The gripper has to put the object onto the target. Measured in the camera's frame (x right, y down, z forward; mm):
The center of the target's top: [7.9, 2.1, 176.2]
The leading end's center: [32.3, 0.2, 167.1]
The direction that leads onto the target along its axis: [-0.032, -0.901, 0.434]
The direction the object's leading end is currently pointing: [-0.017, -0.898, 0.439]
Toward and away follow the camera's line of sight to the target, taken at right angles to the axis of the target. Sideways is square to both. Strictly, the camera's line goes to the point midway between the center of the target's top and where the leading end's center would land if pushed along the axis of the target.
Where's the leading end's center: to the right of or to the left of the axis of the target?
Right
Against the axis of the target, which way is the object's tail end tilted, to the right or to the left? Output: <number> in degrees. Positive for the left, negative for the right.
1
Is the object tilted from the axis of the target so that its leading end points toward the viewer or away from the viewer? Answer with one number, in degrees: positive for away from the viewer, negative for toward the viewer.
0
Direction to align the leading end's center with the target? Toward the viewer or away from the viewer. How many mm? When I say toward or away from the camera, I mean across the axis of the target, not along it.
Away, 5.4 mm
